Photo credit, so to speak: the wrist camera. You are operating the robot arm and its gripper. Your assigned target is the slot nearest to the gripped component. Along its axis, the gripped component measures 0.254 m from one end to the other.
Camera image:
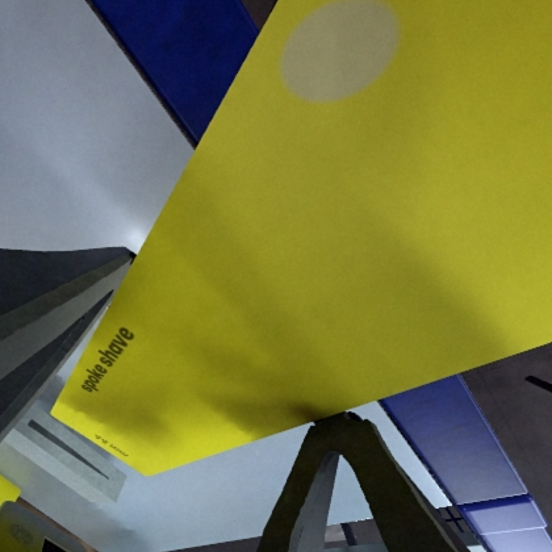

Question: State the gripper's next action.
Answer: Tilt the gripped component's back end 8.7° toward the bottom of the picture and 11.2° further from the camera, pivoting on its leading end. Shift the gripped component 1 mm further from the camera. Then slide it straight in.
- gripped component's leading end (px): (99, 445)
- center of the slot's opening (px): (71, 450)
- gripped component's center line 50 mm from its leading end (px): (129, 422)
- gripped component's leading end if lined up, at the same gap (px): (100, 444)
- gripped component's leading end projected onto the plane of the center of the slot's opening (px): (70, 451)
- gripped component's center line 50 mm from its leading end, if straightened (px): (149, 434)
